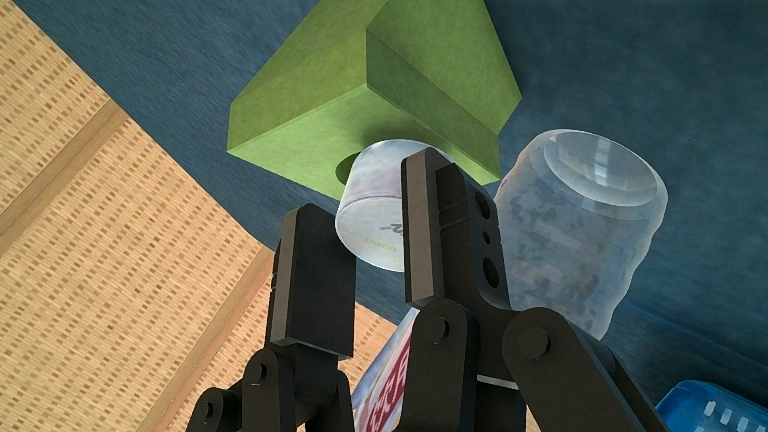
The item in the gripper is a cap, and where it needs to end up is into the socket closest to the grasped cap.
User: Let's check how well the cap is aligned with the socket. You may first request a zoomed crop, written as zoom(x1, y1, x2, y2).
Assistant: zoom(210, 10, 520, 320)
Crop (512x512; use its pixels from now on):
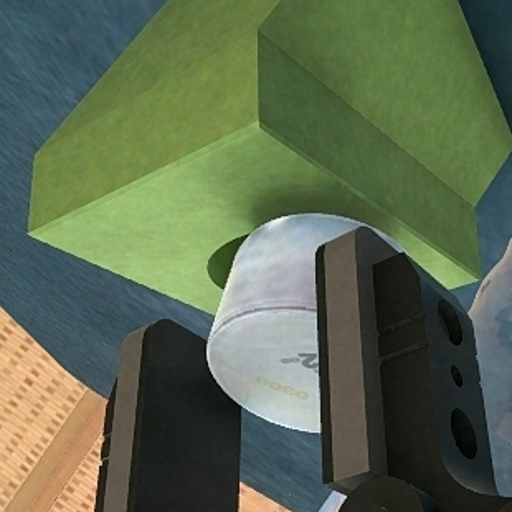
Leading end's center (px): (328, 279)
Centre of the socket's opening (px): (297, 269)
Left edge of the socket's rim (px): (207, 272)
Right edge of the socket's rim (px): (388, 265)
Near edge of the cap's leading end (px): (334, 210)
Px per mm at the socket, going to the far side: 2.3
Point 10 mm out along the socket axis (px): (299, 317)
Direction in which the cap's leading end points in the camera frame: [0.20, -0.77, 0.61]
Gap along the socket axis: 8.7 mm
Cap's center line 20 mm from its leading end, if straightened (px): (333, 390)
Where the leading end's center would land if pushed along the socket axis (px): (327, 234)
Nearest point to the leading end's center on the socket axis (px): (298, 311)

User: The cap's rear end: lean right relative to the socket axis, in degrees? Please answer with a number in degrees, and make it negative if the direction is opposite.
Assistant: -12

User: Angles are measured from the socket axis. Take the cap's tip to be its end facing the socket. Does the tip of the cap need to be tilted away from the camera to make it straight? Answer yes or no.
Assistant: no

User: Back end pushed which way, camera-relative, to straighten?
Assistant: Away from the camera.

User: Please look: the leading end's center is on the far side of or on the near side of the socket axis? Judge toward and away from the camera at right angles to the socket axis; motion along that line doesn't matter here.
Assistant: Near side

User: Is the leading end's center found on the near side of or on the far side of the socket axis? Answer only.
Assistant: Near side
